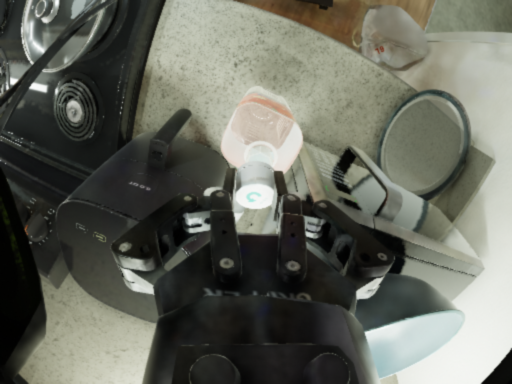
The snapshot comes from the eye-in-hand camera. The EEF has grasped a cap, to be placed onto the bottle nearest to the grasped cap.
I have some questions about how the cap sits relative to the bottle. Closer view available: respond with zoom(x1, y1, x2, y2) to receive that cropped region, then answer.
zoom(200, 110, 300, 210)
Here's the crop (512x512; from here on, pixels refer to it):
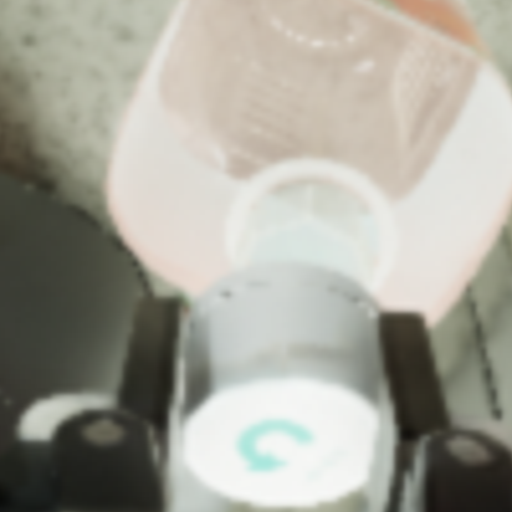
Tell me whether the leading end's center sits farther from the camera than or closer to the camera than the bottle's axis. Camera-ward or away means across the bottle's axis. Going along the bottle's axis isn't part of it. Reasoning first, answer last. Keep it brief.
Leading end at (287, 333), bottle at (301, 283)
Gap along the axis ≈ 25.3 mm
Pushed straight on, it lands at (293, 267)
Its miss has a component of 15.4 px closer to the camera
Scale that way ≈ 5.28 px/mm
Offset = 15.4 / 5.28 = 2.9 mm
Answer: Closer
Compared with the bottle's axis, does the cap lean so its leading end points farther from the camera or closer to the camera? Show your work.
If it were straight, the cap would be seen about 27° from end-on
It's seen about 45° from end-on
Its tail end leans 45 - 27 = 18° farther from the camera, so its leading end points closer to the camera
Answer: Closer
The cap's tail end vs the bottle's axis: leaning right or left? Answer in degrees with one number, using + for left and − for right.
-3
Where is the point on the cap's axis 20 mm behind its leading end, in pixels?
(286, 433)
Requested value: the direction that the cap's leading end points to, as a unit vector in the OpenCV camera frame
[0.01, -0.76, 0.65]
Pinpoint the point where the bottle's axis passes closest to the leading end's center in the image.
(296, 350)
